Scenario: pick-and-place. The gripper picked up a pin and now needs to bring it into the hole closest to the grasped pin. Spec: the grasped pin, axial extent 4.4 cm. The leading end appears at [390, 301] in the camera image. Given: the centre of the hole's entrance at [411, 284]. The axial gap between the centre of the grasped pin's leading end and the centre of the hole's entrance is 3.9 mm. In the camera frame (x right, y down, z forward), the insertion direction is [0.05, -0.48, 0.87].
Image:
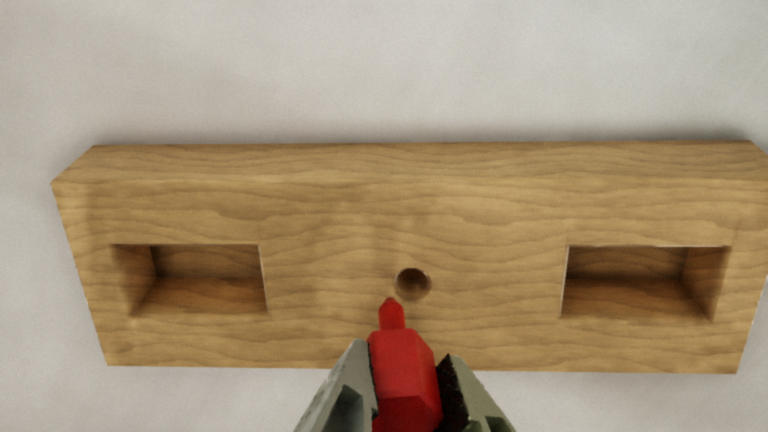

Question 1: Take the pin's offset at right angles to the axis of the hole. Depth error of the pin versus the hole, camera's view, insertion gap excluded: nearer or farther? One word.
farther
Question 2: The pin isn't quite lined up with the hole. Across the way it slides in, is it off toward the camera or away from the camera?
away
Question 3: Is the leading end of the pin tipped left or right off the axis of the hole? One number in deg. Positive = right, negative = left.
-5
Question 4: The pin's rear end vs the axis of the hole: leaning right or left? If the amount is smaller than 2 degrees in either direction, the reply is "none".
right
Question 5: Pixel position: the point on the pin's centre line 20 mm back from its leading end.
[394, 349]
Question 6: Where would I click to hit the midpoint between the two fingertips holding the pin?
[397, 362]
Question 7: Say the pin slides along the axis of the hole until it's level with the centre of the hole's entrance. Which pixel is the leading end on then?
[390, 293]
